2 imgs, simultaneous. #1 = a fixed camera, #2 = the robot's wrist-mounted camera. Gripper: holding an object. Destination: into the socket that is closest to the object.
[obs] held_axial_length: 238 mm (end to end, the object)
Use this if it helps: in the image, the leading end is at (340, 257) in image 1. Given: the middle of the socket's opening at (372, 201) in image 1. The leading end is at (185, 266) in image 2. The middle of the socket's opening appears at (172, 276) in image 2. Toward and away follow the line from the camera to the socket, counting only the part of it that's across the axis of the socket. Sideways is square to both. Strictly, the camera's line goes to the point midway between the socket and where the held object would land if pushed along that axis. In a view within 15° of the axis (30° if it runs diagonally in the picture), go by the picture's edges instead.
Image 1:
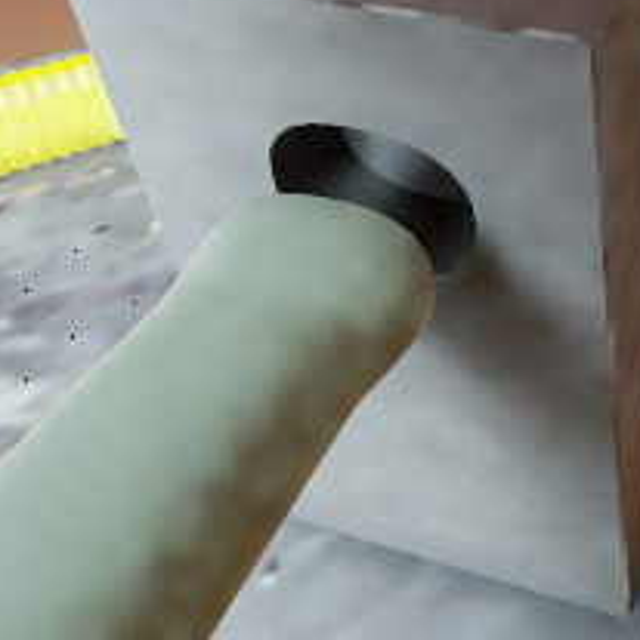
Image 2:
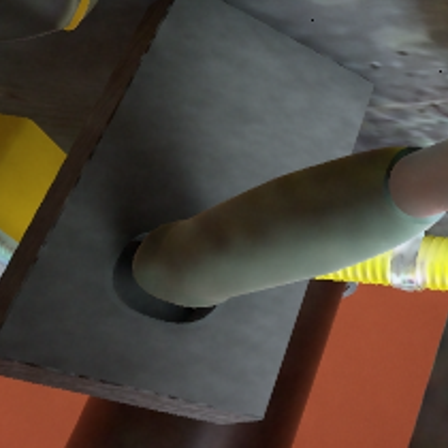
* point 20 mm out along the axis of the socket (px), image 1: (272, 315)
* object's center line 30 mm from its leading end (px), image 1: (175, 459)
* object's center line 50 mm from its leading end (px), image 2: (256, 242)
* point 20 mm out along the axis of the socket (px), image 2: (206, 265)
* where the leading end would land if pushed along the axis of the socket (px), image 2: (170, 271)
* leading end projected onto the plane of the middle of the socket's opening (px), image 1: (380, 210)
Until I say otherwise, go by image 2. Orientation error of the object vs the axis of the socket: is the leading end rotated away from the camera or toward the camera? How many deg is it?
away, 6.9 degrees
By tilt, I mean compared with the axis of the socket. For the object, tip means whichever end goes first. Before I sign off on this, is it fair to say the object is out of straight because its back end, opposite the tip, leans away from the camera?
No
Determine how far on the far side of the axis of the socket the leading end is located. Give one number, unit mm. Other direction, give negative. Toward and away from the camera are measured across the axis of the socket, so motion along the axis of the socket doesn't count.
0
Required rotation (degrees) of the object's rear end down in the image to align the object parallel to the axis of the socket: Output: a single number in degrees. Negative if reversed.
-0.6
